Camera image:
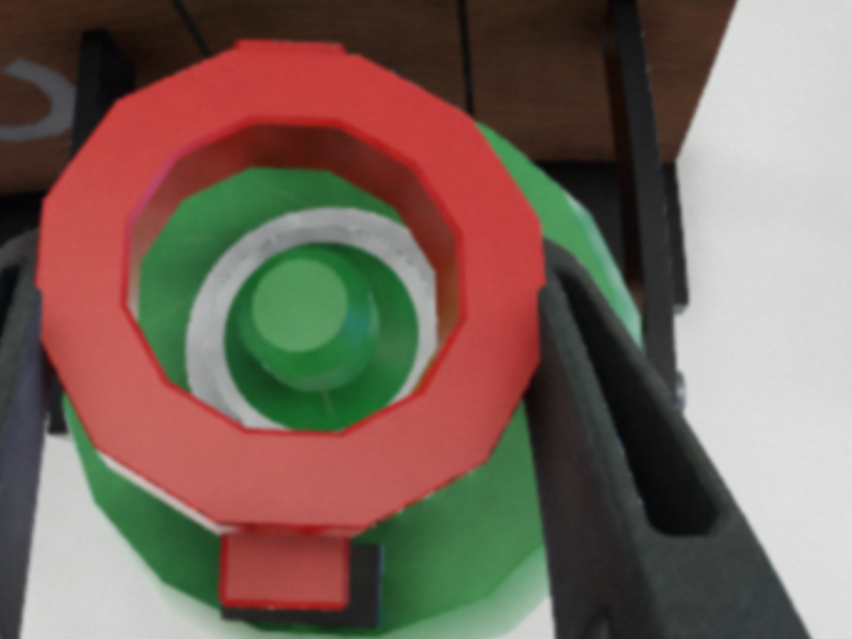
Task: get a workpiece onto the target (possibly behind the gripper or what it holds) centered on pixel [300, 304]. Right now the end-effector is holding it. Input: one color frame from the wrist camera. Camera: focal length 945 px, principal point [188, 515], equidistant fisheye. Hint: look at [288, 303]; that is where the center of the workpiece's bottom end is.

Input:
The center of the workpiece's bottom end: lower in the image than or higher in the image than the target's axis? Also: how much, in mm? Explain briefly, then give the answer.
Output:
Leading end at [288, 303], target at [300, 304]
Gap along the axis ≈ 10.3 mm
Pushed straight on, it lands at [302, 324]
Its miss has a component of 20.4 px down in the image
Scale that way ≈ 6.65 px/mm
Offset = 20.4 / 6.65 = 3.1 mm
Answer: lower, 3.1 mm
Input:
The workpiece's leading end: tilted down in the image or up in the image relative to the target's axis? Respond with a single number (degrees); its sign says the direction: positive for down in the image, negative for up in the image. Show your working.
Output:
Leading end at [288, 303]
10 mm back along its center line: [293, 277]
If it were straight, that would be at [271, 280]
The difference has a component of 2.3 px up in the image
At about 7.66 px/mm, that's 2.3 / 7.66 = 0.3 mm
Its top leans asin(0.3 / 10) = 2° that way, so its leading end points down in the image
Answer: 2
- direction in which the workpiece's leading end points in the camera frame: [0.04, 0.11, 0.99]
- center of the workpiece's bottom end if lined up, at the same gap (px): [285, 282]
